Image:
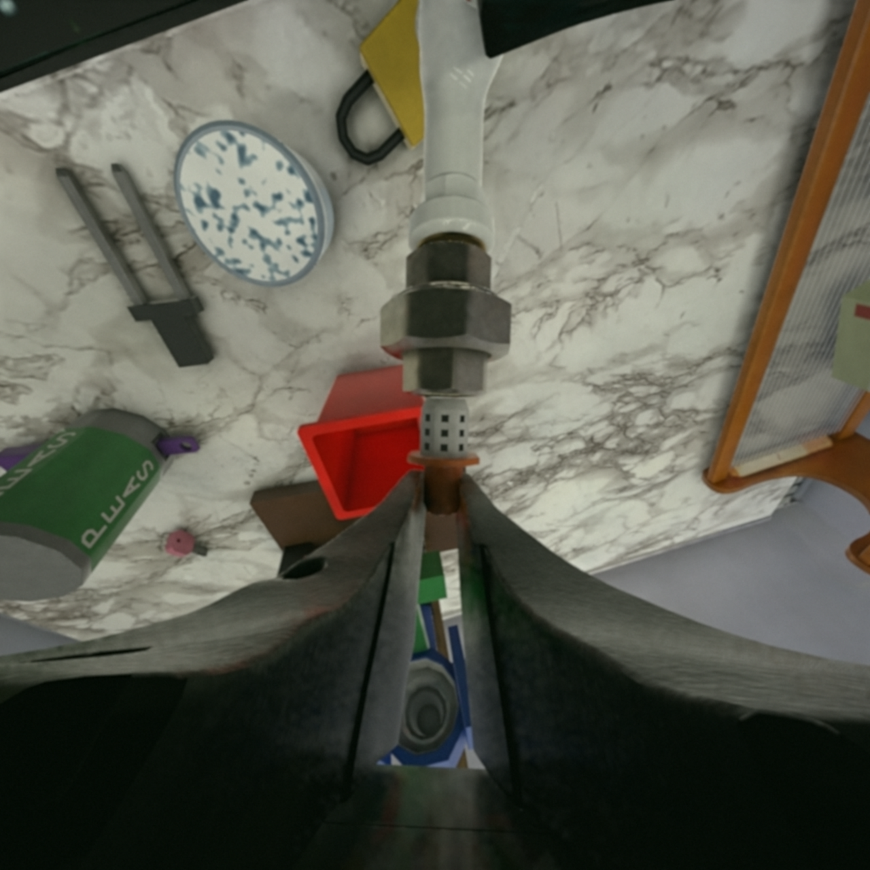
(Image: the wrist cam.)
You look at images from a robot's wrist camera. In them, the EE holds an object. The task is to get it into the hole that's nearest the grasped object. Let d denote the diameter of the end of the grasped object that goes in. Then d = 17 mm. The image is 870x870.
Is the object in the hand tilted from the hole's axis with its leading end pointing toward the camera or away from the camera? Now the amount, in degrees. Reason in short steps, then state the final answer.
If it were straight, the object would be seen about 87° from end-on
It's seen about 88° from end-on
Its back end leans 88 - 87 = 1° away from the camera, so its leading end points toward the camera
Answer: toward, 1°
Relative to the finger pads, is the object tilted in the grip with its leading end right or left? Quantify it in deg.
right, 1°
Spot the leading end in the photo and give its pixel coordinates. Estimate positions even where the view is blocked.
[445, 398]
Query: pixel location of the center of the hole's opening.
[445, 395]
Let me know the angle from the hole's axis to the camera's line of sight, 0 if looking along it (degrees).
86°
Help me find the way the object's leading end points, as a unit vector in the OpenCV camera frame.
[0.03, -1.00, -0.09]
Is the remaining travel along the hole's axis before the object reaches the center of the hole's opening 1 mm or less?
yes
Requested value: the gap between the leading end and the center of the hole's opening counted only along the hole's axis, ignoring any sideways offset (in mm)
0.6 mm
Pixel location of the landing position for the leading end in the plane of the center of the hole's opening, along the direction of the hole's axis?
[445, 396]
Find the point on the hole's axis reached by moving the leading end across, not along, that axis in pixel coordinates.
[445, 396]
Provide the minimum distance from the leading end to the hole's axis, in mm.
11.2 mm
